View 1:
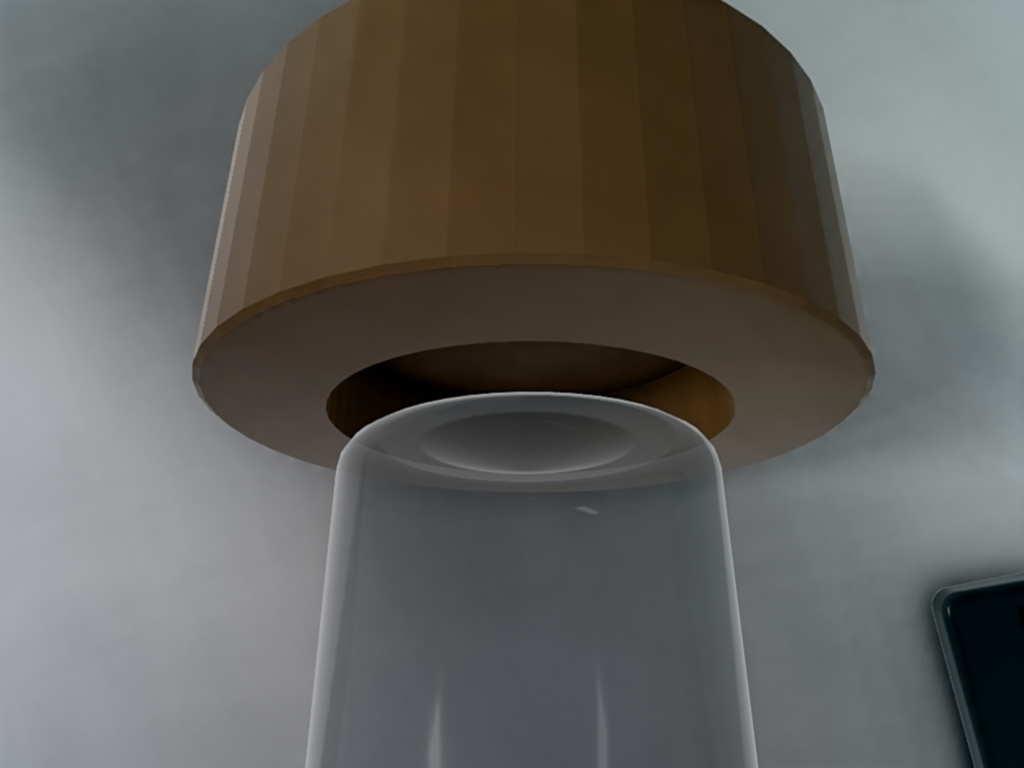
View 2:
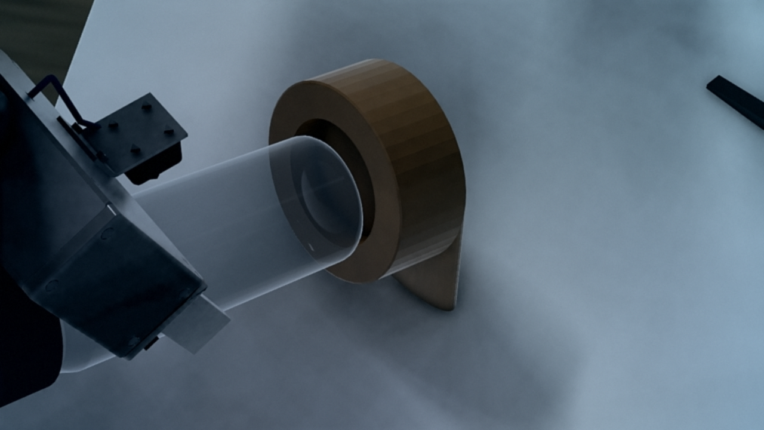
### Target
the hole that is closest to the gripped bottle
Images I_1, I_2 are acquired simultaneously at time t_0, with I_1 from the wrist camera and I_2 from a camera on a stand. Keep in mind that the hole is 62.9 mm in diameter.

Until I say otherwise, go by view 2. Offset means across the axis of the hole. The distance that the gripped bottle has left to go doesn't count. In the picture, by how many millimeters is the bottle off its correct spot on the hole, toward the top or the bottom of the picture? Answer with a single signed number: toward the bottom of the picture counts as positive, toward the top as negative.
+4.4 mm

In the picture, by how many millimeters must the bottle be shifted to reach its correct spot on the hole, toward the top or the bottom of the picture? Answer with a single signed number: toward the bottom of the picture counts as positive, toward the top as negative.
-4.4 mm

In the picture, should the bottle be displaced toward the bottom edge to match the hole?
No

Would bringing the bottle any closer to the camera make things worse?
No

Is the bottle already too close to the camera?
No

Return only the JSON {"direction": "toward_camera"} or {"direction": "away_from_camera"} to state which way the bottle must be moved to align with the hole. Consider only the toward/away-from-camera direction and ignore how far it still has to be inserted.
{"direction": "toward_camera"}
